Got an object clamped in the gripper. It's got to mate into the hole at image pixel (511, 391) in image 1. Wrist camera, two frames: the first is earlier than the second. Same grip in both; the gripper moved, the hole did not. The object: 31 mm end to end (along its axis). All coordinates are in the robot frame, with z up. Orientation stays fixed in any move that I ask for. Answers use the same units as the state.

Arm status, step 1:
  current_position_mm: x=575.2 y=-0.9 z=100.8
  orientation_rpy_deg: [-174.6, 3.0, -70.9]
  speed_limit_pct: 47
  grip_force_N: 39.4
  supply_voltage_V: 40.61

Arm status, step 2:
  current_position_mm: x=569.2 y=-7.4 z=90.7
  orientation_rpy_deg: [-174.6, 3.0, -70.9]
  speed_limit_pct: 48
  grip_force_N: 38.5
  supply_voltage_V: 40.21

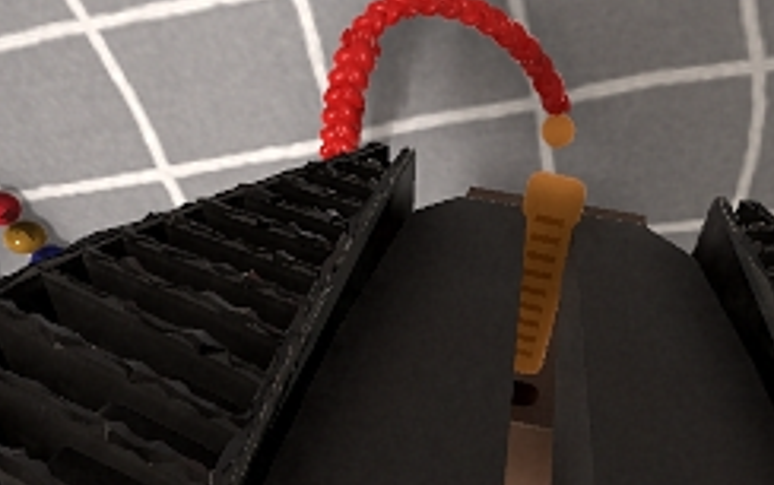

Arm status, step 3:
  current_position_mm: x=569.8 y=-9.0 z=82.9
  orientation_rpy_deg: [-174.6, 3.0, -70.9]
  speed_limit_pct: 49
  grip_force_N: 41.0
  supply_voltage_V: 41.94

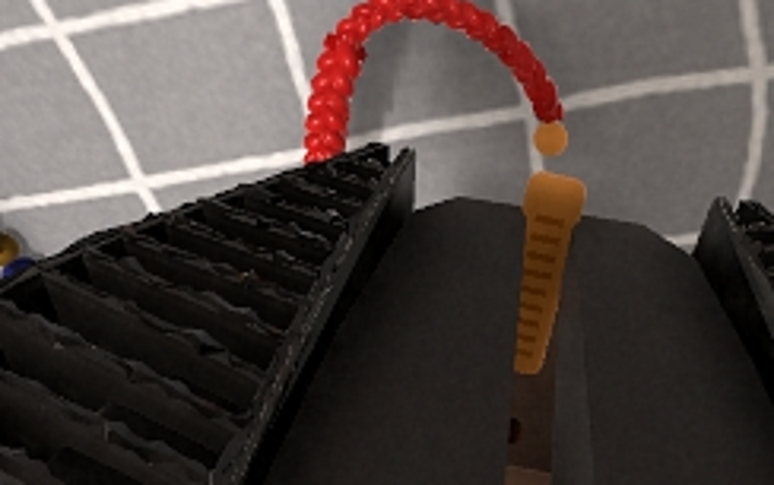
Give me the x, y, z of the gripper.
x=569.8 y=-9.0 z=82.9
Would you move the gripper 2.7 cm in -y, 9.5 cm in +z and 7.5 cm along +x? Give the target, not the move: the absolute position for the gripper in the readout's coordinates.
x=644.8 y=-36.0 z=177.9
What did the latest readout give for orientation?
[-174.6, 3.0, -70.9]
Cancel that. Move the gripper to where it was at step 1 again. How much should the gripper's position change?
x=5.4 y=8.1 z=17.9
